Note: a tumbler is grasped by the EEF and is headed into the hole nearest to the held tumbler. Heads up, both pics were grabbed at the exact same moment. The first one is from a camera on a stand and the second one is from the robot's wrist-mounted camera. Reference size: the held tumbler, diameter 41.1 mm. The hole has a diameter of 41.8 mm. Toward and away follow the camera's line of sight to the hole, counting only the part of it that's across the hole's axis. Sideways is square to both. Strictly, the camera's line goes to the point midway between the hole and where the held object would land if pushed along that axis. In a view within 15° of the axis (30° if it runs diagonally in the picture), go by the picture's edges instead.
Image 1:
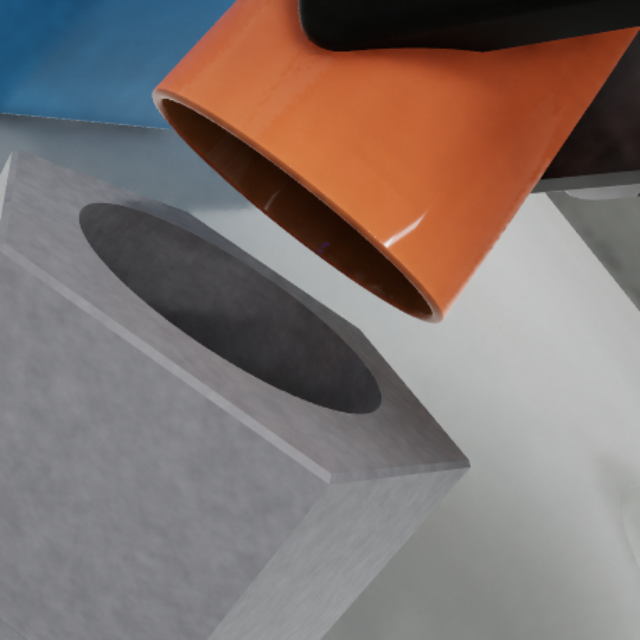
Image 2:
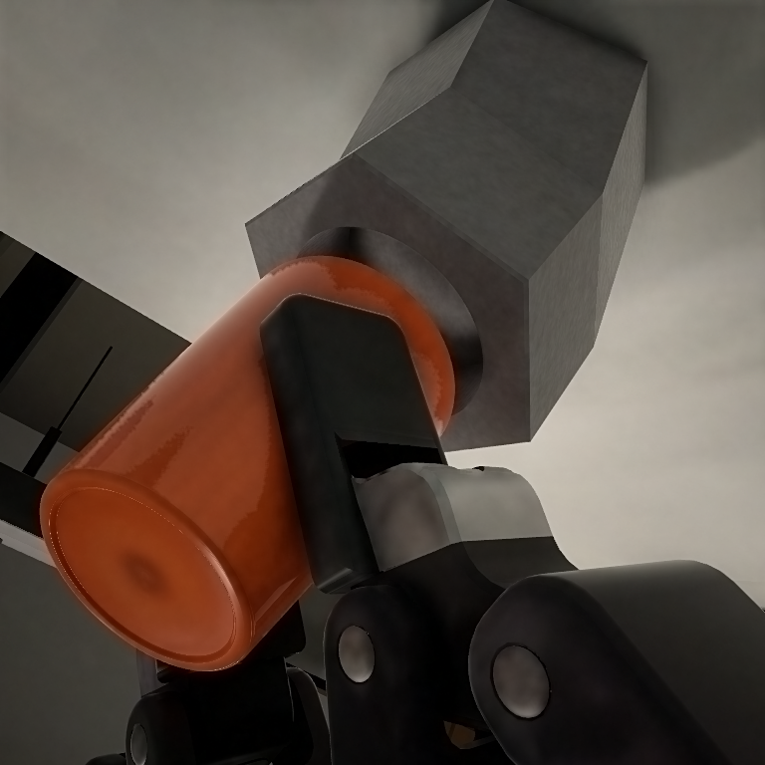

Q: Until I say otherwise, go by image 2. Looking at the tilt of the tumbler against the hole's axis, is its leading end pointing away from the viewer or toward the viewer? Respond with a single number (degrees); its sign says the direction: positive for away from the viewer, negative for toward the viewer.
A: 14
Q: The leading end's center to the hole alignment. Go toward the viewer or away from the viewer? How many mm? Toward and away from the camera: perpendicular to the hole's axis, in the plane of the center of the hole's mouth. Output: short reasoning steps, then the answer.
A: Image 2: leading end at (343, 368), hole at (381, 331)
Image 1: leading end at (291, 213), hole at (235, 298)
Let g be the gap along the axis, d the offset away from image 2's camera, and s the offset downward in image 2
s ≈ 0.0 mm
In image 2 it looks 9.2 mm out along the axis: 0.77 g + 0.64 d = 9.2
In image 1 it looks 11.7 mm out along the axis: 0.97 g - 0.24 d - 0.07 s = 11.7
Solving: g = 12.0 mm, d = -0.1 mm
Final answer: 0.1 mm away
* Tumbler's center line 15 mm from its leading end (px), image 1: (375, 108)
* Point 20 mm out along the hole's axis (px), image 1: (331, 153)
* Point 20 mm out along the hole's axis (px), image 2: (315, 395)
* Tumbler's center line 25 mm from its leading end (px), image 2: (266, 447)
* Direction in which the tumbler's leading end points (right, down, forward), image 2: [0.41, -0.48, 0.78]
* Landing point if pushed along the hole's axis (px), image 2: (381, 330)
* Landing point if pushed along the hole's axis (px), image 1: (235, 298)
